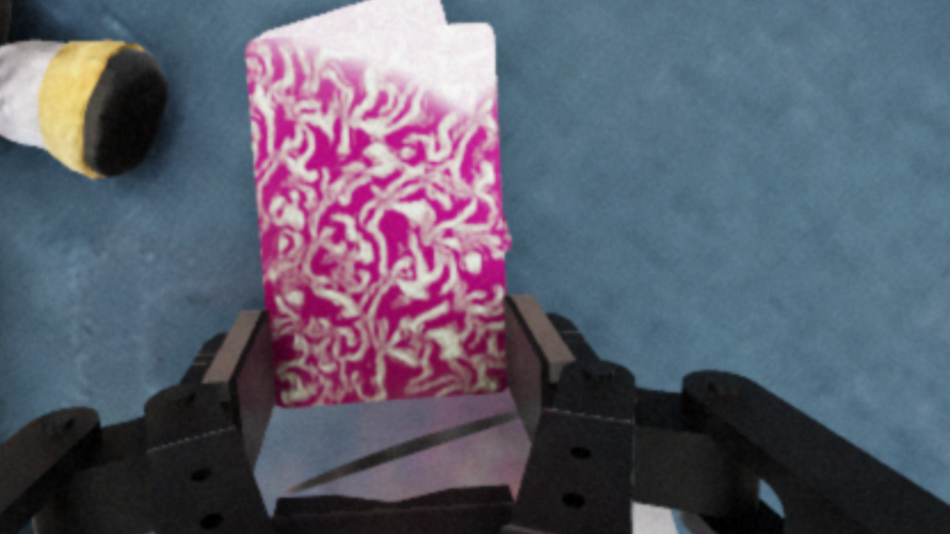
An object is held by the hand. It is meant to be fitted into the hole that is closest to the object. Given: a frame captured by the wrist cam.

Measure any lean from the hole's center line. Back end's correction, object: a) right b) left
b
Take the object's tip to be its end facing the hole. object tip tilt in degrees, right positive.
-15.3
